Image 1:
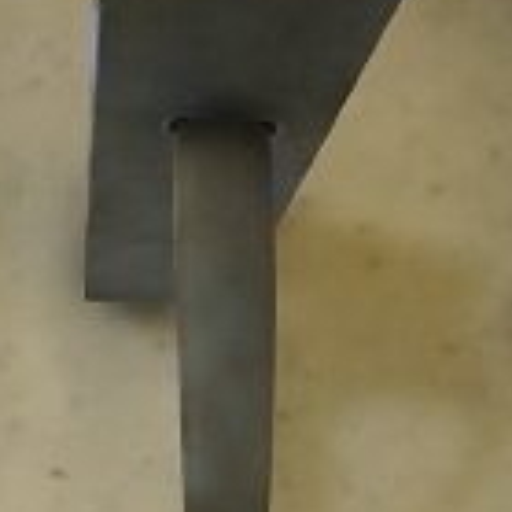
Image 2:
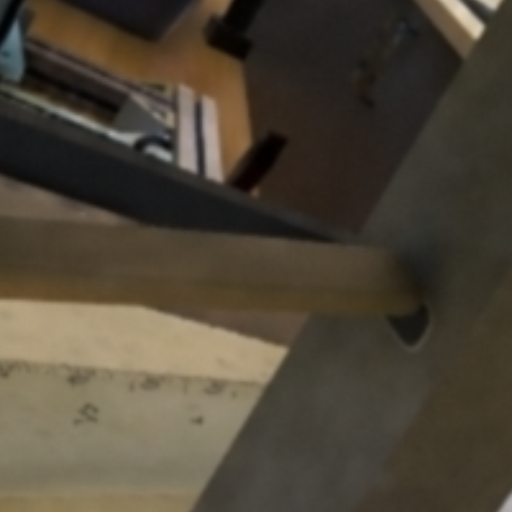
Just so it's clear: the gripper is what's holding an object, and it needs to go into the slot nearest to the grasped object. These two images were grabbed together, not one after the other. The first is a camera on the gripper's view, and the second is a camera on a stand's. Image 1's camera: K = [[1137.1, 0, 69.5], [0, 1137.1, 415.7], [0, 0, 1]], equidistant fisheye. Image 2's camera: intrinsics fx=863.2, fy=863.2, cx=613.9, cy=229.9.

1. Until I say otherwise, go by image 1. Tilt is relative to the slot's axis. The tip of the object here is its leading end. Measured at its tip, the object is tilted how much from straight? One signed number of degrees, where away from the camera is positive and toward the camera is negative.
-9°
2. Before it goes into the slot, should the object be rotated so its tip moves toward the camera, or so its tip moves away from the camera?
It should be rotated so its tip moves away from the camera.
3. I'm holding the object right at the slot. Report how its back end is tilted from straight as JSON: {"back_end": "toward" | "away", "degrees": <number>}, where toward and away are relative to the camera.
{"back_end": "away", "degrees": 9}
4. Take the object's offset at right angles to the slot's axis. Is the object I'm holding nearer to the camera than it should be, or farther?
It's nearer than it should be.
